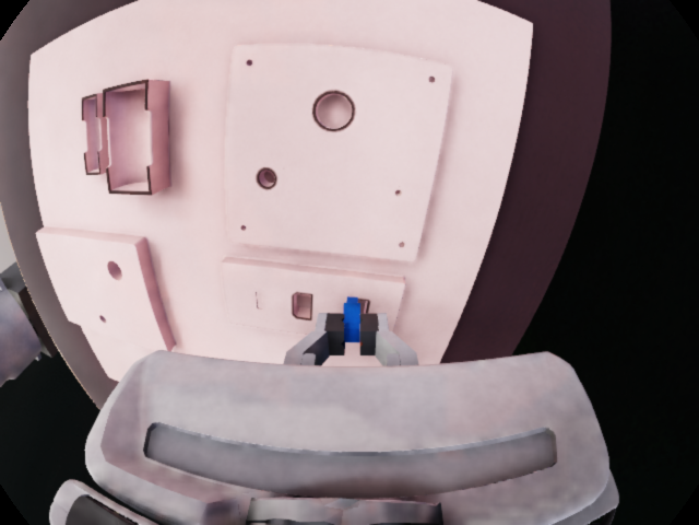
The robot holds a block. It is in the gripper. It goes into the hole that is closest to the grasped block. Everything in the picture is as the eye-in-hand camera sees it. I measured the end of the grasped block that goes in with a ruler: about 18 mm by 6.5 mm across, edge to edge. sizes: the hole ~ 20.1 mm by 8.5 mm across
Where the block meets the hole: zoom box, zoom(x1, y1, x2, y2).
zoom(270, 260, 390, 380)
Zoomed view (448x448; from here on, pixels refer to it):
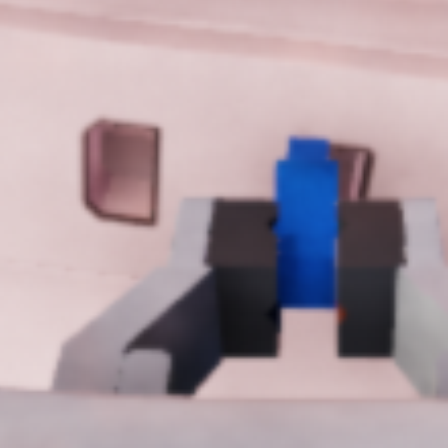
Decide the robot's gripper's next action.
Swing the block's rear end 5 degrees further from the camera, pivoting on its leading end. Roll it 8 degrees clockwise, as seen from its rear end. Shift the block 4 mm to the right and 10 mm further from the camera. Then guide it straight in.
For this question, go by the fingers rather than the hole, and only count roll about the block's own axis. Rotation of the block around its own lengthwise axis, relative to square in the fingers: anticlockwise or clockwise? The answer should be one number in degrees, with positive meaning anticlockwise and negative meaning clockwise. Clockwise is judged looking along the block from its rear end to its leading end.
0
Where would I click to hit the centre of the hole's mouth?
(333, 197)
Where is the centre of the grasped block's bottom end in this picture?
(309, 184)
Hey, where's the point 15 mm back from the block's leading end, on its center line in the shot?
(306, 240)
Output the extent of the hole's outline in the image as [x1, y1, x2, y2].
[302, 148, 367, 243]
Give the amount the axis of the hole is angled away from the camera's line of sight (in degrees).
39 degrees
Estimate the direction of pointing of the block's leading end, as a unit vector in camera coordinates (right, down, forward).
[0.03, -0.41, 0.91]
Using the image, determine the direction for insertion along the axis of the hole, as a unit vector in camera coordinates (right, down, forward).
[0.01, -0.48, 0.88]
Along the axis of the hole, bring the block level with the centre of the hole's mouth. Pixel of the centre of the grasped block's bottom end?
(309, 153)
